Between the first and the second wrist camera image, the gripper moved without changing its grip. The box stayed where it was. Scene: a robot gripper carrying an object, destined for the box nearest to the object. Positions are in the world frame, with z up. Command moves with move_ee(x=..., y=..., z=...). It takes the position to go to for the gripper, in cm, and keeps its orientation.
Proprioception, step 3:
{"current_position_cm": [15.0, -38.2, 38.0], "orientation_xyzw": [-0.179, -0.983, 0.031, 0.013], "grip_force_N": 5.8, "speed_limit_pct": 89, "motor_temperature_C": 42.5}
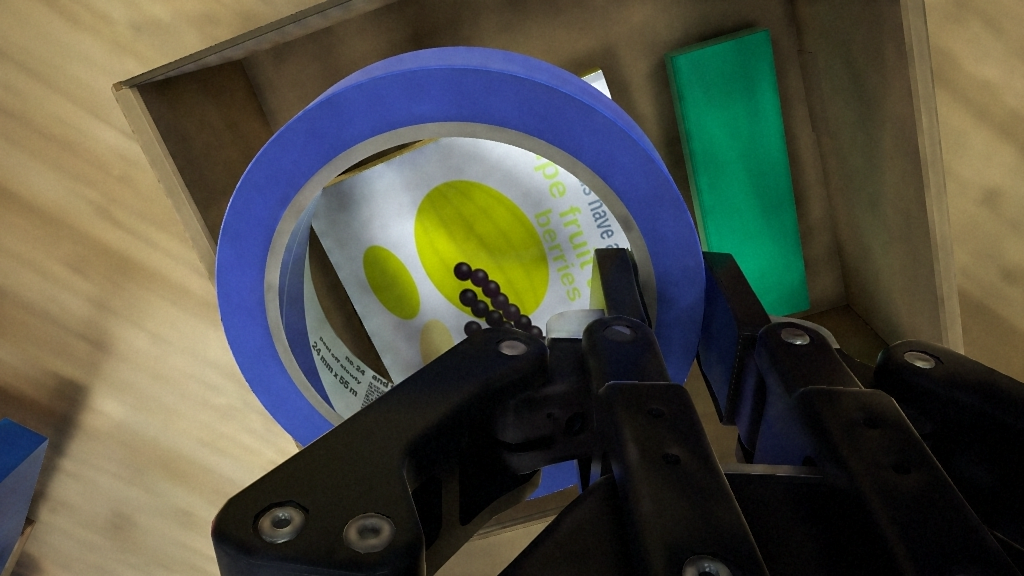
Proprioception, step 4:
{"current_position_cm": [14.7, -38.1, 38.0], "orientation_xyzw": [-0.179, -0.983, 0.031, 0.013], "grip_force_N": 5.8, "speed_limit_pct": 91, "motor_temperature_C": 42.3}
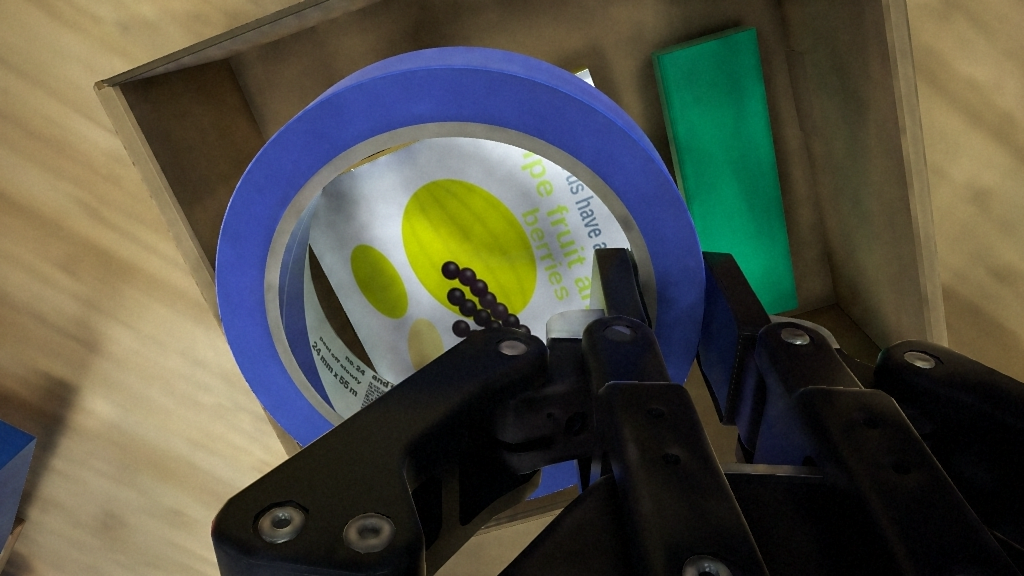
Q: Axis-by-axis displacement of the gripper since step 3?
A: [-0.3, 0.1, 0.0]
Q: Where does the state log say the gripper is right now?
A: [14.7, -38.1, 38.0]
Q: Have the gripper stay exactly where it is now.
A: move_ee(x=14.7, y=-38.1, z=38.0)
